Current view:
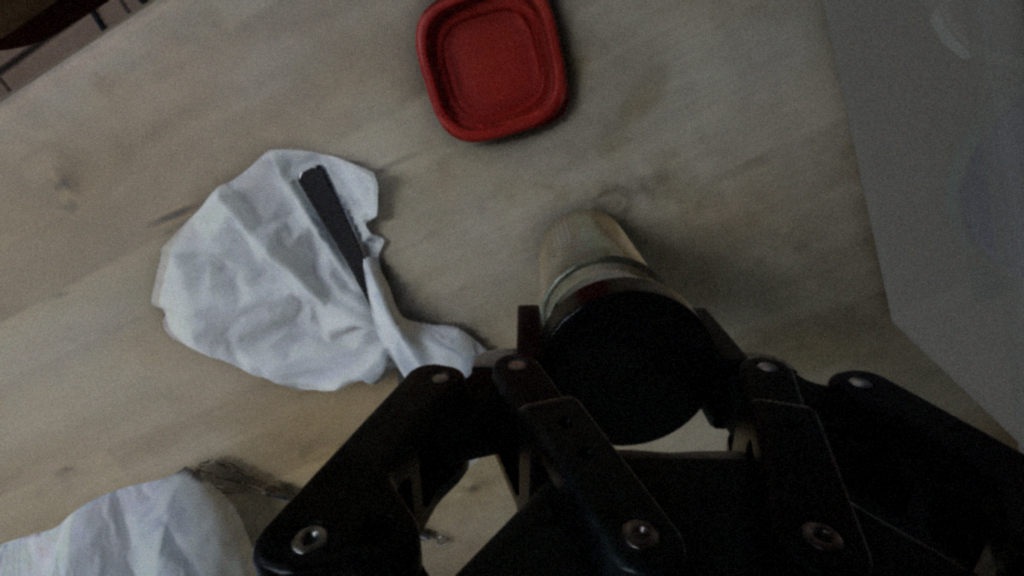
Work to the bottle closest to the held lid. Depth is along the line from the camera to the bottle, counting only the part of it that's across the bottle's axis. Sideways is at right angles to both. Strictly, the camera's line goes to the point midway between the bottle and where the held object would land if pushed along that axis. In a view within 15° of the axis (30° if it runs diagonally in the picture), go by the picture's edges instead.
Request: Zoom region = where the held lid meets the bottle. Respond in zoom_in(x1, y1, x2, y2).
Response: zoom_in(470, 190, 770, 490)
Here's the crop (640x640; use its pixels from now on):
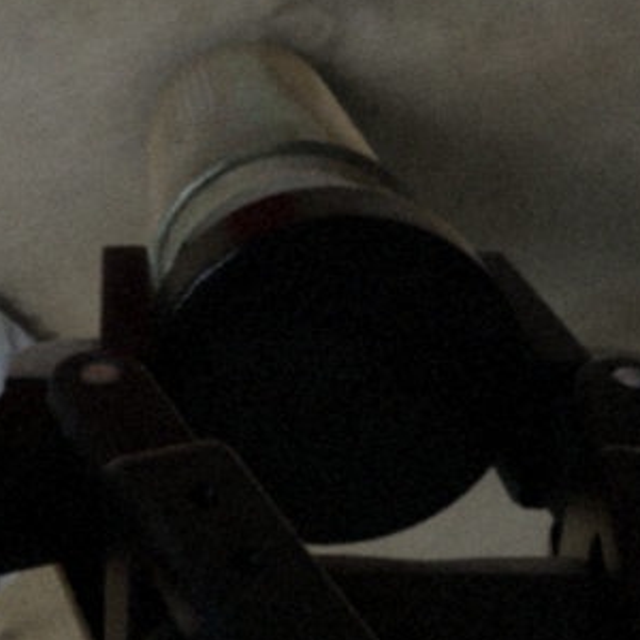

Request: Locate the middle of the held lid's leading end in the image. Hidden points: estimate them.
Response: (319, 351)

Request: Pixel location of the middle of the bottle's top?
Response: (299, 302)

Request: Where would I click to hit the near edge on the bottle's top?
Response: (257, 183)

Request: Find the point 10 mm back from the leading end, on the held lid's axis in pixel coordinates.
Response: (333, 387)

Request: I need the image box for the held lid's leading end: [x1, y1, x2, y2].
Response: [143, 185, 500, 498]

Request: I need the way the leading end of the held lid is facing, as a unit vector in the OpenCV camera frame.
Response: [0.03, -0.36, 0.93]

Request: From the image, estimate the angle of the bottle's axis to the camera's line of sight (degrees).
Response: 27.1 degrees

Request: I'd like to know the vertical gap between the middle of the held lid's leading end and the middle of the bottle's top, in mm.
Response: 28.0 mm

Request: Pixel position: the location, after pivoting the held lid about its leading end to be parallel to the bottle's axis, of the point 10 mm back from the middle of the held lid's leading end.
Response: (332, 387)

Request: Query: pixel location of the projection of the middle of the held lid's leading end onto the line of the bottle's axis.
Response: (328, 388)

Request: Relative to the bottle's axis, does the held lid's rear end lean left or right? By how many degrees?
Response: right, 0.3 degrees

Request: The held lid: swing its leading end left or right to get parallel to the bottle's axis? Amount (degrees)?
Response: right, 0.3 degrees

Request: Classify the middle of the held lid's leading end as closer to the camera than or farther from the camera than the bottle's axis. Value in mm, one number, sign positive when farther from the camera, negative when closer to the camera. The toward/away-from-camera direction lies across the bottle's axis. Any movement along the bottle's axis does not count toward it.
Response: -6.2

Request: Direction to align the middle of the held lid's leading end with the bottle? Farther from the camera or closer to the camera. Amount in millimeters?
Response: farther, 6.2 mm
